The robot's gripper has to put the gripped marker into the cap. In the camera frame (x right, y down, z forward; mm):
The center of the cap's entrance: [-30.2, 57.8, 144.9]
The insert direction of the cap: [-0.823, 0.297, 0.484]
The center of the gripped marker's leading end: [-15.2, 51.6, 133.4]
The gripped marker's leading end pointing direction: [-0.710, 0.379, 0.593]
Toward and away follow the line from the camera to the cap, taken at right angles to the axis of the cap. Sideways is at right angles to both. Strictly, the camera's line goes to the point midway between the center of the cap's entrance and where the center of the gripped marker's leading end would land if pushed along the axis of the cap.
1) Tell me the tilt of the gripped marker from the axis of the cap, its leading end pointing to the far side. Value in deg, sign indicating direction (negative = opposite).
10

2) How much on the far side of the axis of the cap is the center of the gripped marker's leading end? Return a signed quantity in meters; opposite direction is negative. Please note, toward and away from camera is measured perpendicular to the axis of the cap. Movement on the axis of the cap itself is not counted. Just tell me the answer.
-0.0023

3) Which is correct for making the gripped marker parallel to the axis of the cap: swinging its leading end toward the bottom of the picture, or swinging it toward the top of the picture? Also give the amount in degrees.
Up, 3°

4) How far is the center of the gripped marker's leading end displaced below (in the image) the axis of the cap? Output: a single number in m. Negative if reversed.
0.0002
